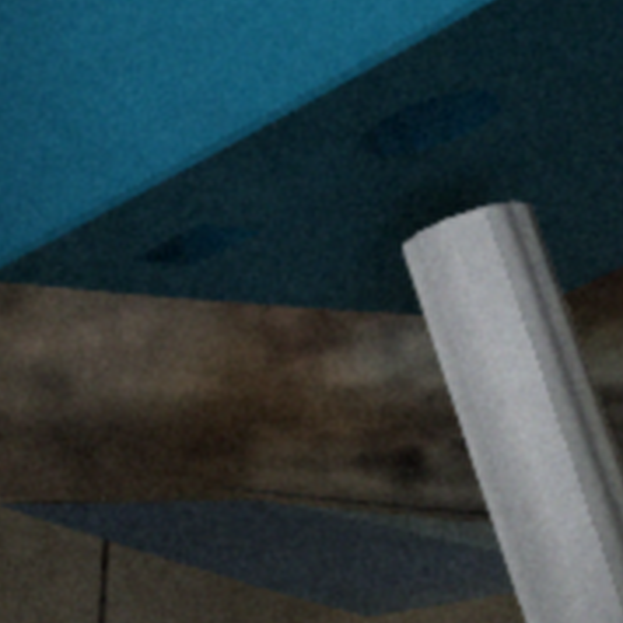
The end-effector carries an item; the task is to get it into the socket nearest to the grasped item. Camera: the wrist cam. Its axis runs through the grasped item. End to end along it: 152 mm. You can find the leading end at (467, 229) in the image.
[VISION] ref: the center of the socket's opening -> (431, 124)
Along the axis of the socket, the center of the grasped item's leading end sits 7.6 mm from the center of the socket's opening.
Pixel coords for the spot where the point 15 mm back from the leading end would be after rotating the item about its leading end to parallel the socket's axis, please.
(532, 420)
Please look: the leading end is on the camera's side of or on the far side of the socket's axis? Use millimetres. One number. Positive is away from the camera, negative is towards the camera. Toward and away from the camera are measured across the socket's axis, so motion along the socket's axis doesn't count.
3.1
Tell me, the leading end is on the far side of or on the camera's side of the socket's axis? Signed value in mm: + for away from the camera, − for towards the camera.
3.1
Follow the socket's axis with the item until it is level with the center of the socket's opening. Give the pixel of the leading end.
(435, 136)
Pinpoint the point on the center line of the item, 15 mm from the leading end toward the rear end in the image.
(532, 421)
